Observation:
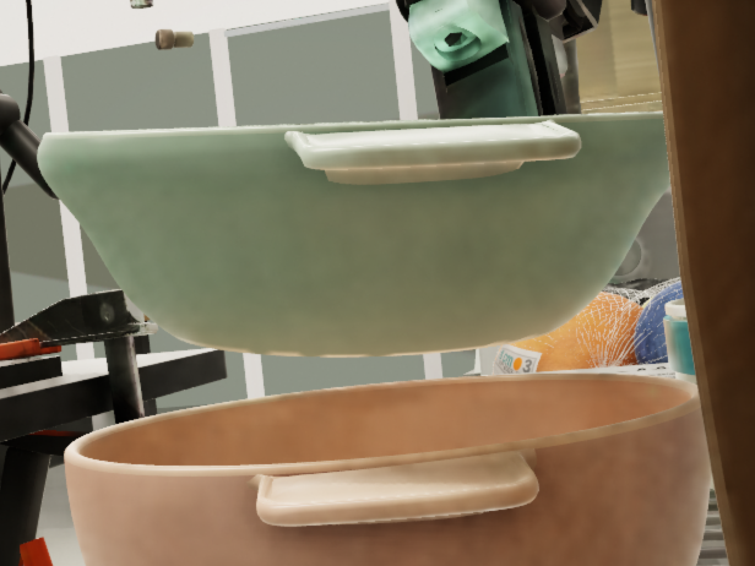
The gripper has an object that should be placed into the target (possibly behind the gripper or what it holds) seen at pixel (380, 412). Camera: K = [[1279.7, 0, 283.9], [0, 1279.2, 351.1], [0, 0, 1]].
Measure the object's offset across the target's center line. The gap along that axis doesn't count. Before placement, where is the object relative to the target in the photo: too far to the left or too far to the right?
It's too far to the left.
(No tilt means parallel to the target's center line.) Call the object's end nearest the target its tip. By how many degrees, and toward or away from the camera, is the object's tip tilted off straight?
6 degrees, away from the camera.
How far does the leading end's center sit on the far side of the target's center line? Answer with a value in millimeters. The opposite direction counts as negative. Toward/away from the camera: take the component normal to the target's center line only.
6
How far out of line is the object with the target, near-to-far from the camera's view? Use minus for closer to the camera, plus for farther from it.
+6 mm
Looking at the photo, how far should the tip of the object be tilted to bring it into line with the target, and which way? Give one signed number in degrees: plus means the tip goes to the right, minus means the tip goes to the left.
4°
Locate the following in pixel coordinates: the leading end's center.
(364, 321)
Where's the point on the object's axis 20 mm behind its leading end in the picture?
(362, 218)
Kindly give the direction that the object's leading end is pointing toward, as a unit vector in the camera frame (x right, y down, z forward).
[0.03, 0.98, 0.18]
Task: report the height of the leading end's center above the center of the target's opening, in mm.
17
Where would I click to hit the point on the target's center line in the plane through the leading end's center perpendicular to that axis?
(371, 322)
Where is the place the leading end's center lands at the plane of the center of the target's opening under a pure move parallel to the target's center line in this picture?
(373, 410)
